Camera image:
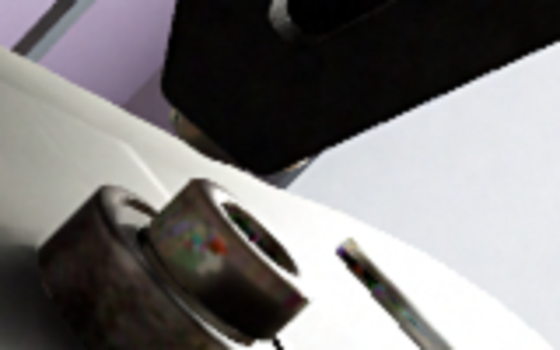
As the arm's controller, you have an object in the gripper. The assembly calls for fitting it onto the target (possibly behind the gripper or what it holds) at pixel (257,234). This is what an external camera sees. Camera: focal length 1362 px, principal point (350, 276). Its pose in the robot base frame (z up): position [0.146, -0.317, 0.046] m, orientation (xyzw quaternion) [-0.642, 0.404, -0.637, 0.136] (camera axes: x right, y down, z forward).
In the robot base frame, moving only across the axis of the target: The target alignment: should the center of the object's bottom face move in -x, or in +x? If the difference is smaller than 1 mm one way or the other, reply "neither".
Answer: -x
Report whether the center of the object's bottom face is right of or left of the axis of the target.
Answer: Left
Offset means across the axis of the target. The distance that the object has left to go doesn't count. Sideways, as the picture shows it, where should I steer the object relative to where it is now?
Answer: Further right
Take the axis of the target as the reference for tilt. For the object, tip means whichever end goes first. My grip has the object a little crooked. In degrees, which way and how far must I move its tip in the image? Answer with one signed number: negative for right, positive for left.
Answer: 24°
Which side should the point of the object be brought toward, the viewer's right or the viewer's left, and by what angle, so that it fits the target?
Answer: The viewer's left, 24°
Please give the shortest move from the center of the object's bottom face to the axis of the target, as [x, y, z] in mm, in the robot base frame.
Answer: [-5.0, -7.8, 0.0]
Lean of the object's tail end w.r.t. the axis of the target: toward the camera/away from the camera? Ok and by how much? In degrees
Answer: 17° toward
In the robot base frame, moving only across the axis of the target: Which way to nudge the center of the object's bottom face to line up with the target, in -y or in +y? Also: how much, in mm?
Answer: 8 mm -y
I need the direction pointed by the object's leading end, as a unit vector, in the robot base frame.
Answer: [0.16, -0.47, -0.87]
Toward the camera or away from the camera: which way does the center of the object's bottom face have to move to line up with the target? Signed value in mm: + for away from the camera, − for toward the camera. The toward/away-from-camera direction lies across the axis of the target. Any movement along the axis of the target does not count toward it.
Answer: -3
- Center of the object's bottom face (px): (237, 142)
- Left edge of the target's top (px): (195, 172)
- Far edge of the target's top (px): (266, 222)
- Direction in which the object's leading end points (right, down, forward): [-0.31, 0.84, 0.43]
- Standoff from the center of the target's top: 5 mm
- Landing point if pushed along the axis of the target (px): (204, 174)
